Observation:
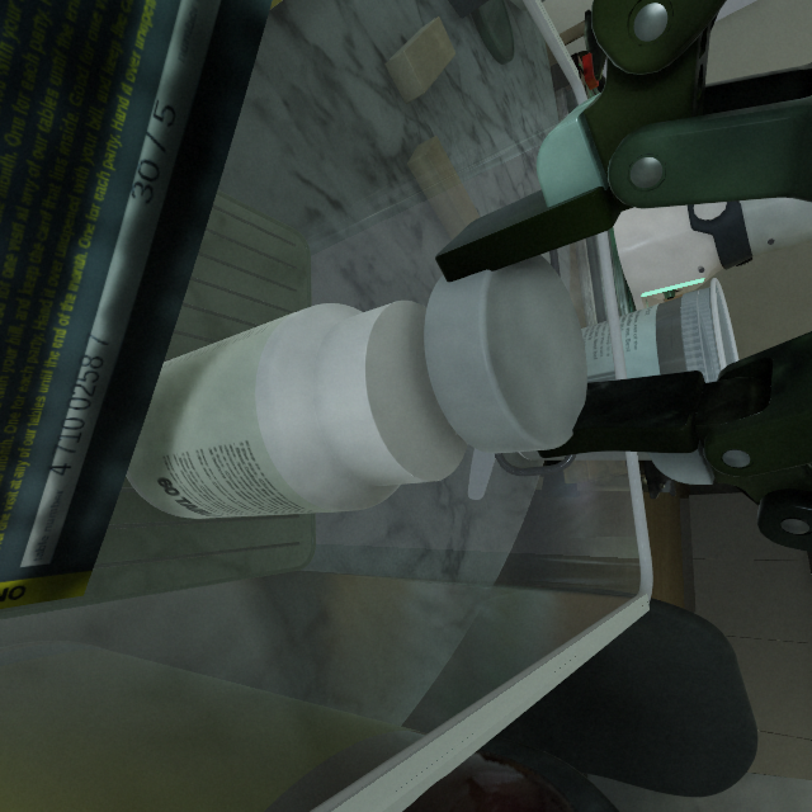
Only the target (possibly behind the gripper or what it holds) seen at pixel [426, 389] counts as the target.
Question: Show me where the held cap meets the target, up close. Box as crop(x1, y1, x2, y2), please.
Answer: crop(260, 160, 620, 520)
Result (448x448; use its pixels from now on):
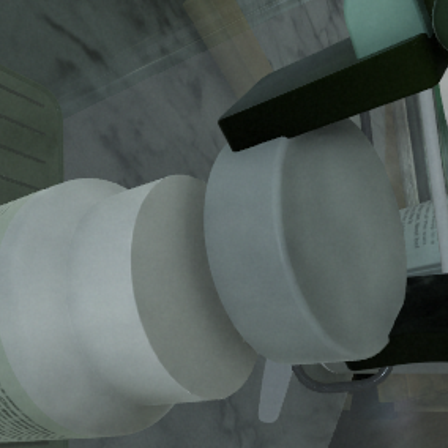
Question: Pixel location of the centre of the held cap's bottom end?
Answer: (281, 247)
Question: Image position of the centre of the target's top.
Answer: (206, 285)
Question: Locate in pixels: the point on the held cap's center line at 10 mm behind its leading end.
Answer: (325, 237)
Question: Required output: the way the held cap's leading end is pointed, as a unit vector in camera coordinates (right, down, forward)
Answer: [-0.73, 0.13, 0.67]
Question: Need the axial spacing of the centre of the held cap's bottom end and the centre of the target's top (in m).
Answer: 0.0064 m
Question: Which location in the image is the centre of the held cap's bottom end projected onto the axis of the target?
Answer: (236, 279)
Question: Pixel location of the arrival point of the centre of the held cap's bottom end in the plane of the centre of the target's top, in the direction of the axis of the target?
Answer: (253, 253)
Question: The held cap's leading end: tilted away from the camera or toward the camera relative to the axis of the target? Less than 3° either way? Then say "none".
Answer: Away
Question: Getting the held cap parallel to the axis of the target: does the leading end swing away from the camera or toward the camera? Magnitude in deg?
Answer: Toward, 7°
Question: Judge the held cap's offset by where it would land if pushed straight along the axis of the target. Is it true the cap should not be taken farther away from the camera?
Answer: Yes
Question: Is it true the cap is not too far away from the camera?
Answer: No
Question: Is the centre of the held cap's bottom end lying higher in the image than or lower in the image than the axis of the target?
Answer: Higher
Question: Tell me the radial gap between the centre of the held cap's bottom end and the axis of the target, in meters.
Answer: 0.0200 m
